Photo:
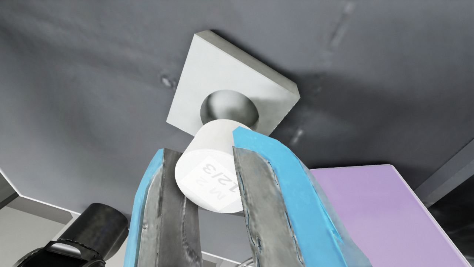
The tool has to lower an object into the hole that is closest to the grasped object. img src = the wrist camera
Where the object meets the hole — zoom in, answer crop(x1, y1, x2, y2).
crop(160, 60, 310, 210)
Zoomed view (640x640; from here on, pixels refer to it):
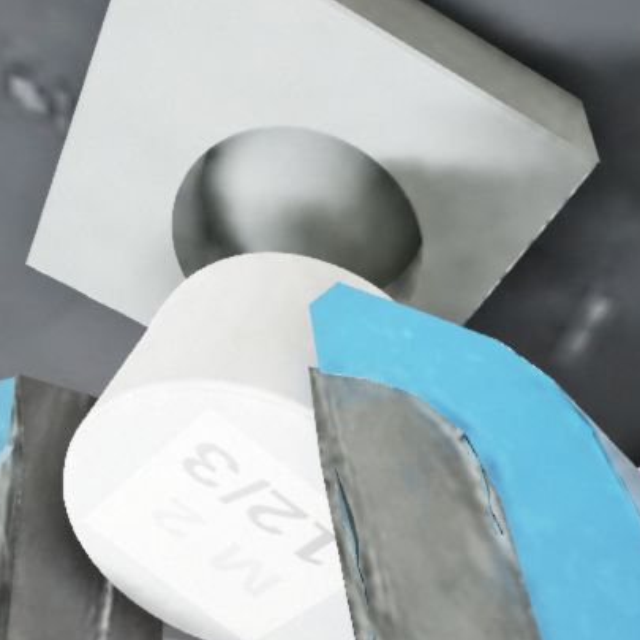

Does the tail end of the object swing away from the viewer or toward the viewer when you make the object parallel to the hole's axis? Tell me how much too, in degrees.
3° away

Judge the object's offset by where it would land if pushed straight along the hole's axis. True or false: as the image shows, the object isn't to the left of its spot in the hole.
True

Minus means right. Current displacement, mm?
-7 mm

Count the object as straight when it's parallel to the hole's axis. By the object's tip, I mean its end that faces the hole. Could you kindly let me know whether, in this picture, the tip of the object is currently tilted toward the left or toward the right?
The tip is tilted toward the right.

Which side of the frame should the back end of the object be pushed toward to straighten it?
Right

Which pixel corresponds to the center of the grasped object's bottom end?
[292, 388]

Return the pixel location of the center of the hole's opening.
[294, 249]

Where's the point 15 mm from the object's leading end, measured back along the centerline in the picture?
[262, 461]

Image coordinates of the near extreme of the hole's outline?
[334, 135]

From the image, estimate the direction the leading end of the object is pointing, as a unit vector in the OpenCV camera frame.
[0.19, -0.50, 0.85]

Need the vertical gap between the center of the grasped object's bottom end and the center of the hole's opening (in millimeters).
32

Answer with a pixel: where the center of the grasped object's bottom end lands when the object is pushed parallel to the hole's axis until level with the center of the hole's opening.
[331, 266]
